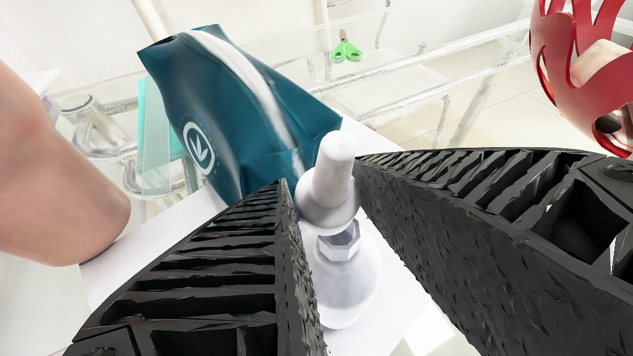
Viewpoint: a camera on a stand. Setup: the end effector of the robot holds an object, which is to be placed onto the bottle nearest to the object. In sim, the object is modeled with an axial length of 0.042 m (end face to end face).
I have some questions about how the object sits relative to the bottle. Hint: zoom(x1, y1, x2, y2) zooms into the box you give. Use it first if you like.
zoom(150, 60, 410, 320)
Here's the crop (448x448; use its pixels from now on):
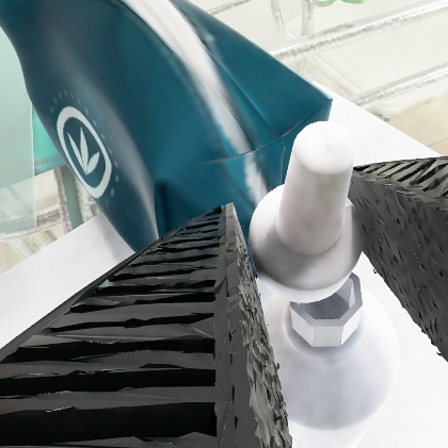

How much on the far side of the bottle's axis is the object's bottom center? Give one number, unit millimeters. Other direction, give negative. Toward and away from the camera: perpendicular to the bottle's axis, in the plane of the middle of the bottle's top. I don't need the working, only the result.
5.7

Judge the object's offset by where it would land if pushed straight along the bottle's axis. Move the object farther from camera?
No

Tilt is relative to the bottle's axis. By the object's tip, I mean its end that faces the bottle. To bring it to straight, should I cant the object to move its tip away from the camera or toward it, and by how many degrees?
Tip toward the camera, 16.0°

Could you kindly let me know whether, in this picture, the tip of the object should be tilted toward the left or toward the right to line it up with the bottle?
The tip should be tilted toward the right.
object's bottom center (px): (302, 252)
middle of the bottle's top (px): (325, 291)
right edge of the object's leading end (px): (352, 253)
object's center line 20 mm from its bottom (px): (309, 219)
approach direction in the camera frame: [0.05, 0.60, 0.79]
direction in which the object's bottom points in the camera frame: [-0.02, 0.36, 0.93]
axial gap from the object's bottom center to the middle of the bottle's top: 5.3 mm
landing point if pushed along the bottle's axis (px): (302, 265)
